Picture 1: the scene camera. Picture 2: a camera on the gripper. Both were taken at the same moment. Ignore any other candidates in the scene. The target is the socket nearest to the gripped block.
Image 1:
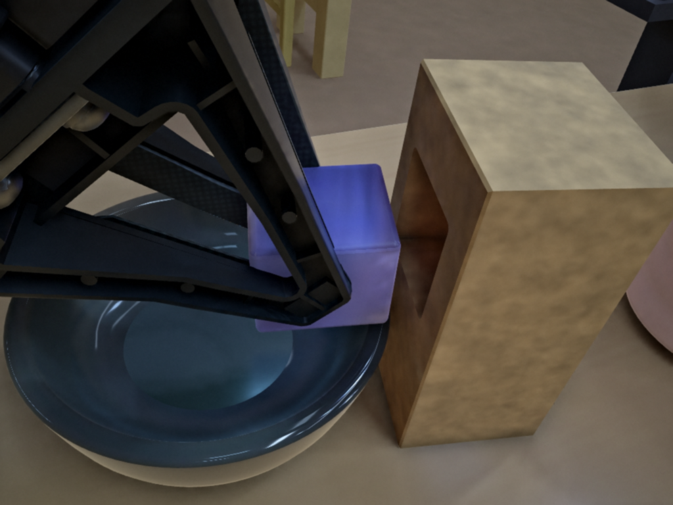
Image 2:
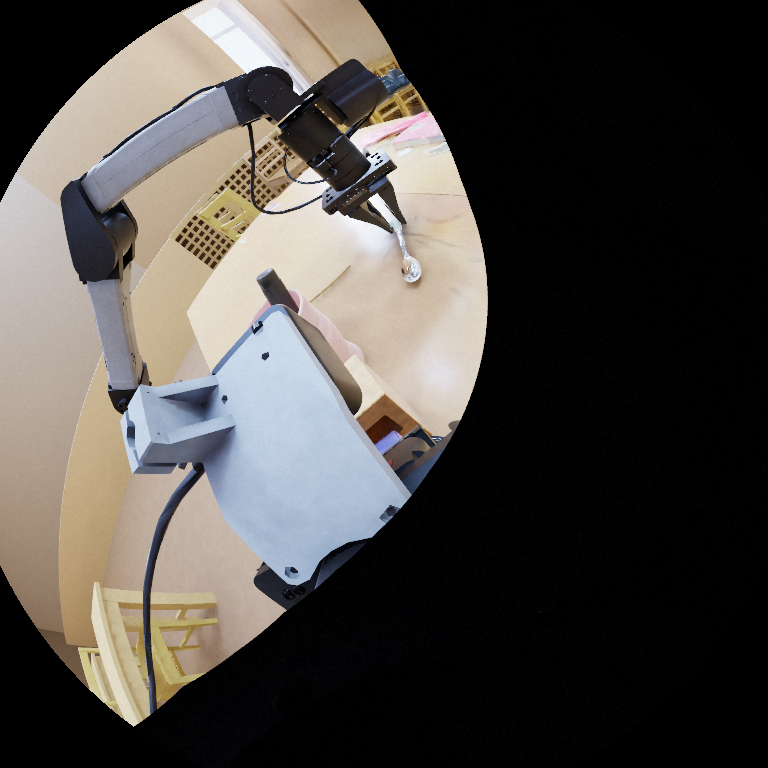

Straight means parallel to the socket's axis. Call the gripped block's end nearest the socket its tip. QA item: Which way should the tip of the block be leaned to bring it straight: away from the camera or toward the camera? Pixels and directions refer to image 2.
The tip should be leaned 4° away from the camera.
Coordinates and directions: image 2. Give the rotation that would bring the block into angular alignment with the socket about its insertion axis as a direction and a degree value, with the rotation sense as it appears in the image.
anticlockwise 3 deg
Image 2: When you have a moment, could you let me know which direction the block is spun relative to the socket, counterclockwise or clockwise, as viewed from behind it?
Clockwise
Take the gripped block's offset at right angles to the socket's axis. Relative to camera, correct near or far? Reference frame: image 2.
Near
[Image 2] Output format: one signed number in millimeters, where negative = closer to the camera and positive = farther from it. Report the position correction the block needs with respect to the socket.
-5.6
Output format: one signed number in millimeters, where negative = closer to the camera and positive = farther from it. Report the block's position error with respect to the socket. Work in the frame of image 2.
5.6
